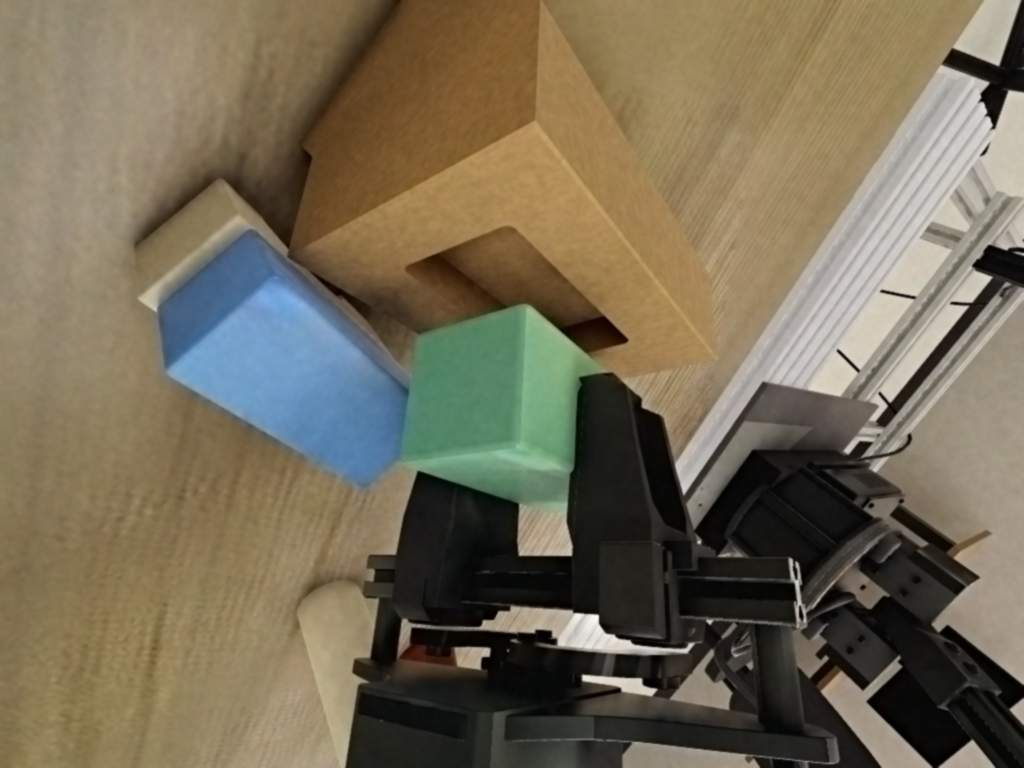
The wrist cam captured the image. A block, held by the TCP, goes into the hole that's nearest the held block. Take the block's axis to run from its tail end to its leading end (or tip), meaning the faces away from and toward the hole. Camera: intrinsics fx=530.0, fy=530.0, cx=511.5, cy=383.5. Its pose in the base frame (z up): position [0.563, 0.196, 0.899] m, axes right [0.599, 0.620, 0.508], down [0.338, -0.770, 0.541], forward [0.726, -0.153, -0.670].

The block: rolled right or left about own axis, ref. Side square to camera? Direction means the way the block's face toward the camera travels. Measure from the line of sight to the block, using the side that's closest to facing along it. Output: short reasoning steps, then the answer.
Across its leading end, its midline runs from (492, 379) to (594, 356)
Square to the camera, that would run from (480, 366) to (600, 370)
So it's rolled about 32° left
So: Left

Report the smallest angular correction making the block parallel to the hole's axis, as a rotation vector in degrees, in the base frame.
[0, 0, 0]

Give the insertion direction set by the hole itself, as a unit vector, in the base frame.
[0.00, 0.68, -0.73]

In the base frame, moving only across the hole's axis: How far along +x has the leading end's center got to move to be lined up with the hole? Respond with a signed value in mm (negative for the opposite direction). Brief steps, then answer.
Move right ≈ -3.6 mm, along [0.58, 0.60, 0.55]
Move farther from the camera ≈ -2.6 mm, along [0.81, -0.43, -0.40]
x: -3.6 × 0.58 + -2.6 × 0.81 = -4.2 mm
So: -4.2

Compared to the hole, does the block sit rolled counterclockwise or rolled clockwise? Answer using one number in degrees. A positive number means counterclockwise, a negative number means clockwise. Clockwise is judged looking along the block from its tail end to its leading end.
-1

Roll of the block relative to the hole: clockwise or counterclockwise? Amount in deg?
1° clockwise

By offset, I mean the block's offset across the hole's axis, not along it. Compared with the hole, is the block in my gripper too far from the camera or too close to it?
It's too far from the camera.

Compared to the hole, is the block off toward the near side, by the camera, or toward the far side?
Toward the far side, 2.6 mm.
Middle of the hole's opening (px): (527, 308)
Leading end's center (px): (540, 368)
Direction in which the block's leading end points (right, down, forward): [0.05, -0.92, 0.39]
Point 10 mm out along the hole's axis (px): (526, 343)
